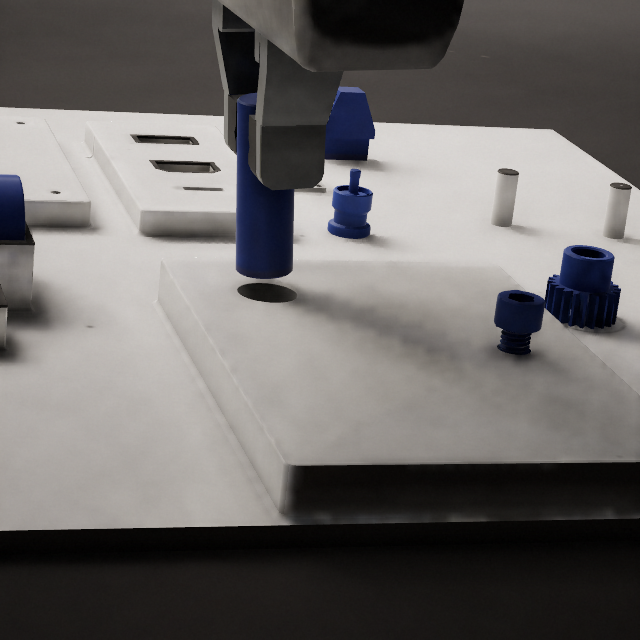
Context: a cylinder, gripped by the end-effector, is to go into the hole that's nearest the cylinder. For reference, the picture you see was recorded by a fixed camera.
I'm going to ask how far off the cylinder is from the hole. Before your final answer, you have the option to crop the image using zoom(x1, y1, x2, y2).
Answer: zoom(190, 190, 350, 350)
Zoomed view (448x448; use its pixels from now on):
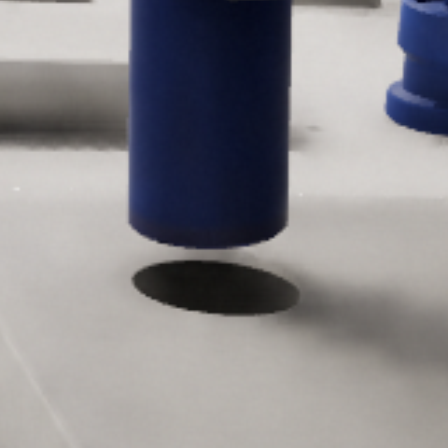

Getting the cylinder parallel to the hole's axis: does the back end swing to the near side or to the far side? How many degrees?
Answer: 1° to the far side

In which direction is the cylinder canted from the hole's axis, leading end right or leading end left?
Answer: Right

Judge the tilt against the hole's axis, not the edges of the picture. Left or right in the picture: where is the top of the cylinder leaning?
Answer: Left

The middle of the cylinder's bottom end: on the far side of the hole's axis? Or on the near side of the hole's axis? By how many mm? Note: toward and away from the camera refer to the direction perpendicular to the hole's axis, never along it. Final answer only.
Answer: 6.0 mm to the far side

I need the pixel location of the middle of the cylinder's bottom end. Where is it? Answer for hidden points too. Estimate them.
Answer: (207, 225)

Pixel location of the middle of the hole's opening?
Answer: (216, 286)

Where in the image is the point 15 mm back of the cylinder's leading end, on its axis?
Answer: (209, 83)

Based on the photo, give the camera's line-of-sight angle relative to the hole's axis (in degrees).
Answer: 72

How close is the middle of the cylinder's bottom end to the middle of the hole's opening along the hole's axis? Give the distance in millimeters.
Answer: 4.5 mm

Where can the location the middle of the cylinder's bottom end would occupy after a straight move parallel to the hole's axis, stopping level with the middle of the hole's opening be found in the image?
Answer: (203, 267)

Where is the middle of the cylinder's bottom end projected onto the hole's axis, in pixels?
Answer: (221, 244)

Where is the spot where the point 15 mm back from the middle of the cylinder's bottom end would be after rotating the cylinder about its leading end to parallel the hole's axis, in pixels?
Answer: (222, 83)
